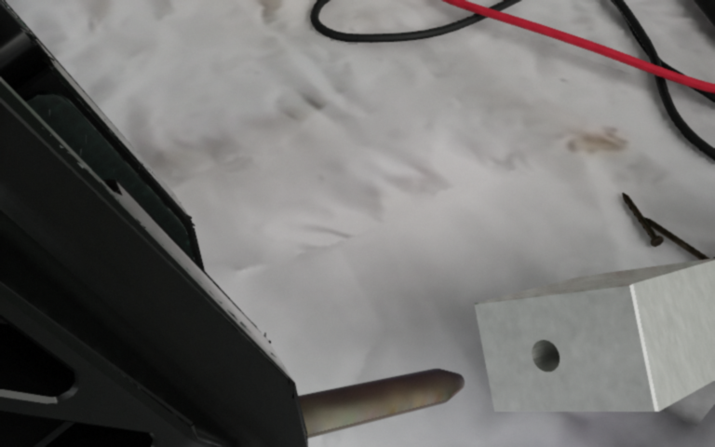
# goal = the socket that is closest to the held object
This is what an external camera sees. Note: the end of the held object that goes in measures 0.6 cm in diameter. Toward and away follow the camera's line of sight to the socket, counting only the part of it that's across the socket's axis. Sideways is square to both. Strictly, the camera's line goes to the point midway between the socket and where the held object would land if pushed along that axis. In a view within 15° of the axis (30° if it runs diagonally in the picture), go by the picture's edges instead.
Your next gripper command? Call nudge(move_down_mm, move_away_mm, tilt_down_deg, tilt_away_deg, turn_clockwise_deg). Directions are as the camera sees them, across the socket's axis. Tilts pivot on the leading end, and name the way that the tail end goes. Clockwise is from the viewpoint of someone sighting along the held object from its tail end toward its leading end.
nudge(1.0, 3.7, 4, 5, 0)
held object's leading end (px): (457, 381)
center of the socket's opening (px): (545, 355)
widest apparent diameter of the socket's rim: 33 px
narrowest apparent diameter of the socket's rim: 26 px
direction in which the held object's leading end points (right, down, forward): [0.68, 0.02, 0.74]
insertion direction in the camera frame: [0.71, -0.08, 0.70]
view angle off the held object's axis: 37°
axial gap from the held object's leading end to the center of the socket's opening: 32.7 mm
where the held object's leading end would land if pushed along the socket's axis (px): (557, 346)
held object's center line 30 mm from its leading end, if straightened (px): (331, 426)
